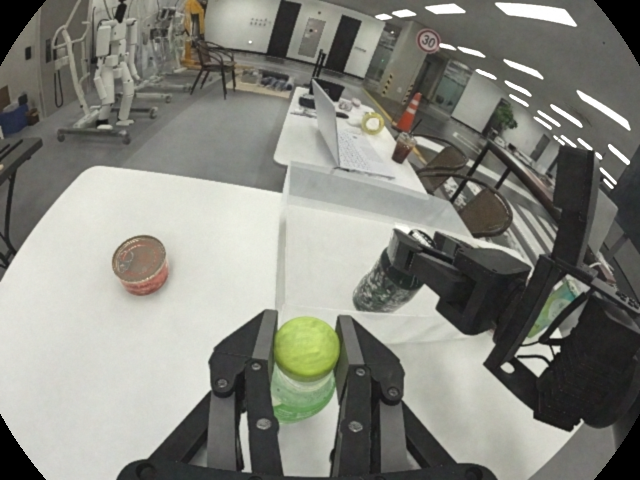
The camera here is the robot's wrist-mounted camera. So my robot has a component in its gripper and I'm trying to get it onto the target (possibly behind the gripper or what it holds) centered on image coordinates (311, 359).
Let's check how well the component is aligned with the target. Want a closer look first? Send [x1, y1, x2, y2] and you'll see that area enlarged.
[200, 260, 350, 410]
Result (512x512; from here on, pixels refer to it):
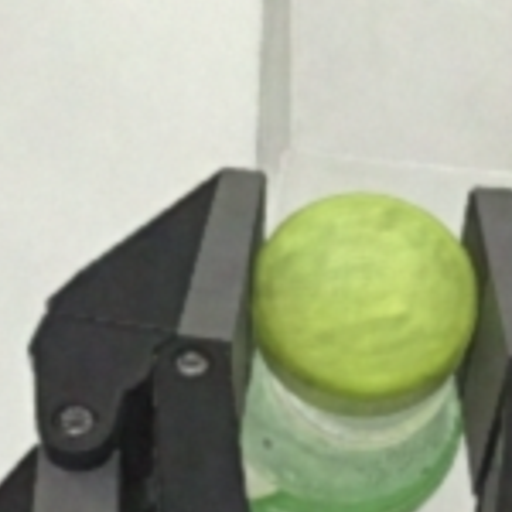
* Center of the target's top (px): (381, 340)
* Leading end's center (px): (360, 315)
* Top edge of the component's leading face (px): (363, 220)
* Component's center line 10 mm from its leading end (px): (364, 290)
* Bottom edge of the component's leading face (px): (358, 419)
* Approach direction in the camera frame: [-0.28, 0.68, 0.68]
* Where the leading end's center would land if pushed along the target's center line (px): (340, 342)
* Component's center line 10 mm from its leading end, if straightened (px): (378, 292)

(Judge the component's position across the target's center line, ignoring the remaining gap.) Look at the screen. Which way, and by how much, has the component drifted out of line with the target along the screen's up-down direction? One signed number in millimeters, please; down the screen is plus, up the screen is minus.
+1.0 mm

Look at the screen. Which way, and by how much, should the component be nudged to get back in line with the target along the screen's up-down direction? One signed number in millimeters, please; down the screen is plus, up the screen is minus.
-1.0 mm

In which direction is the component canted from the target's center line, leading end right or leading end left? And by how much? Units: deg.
Right, 10 degrees

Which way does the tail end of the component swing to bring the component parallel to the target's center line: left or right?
Right

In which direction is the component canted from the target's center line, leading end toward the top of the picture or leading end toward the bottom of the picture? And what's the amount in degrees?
Down, 1 degree
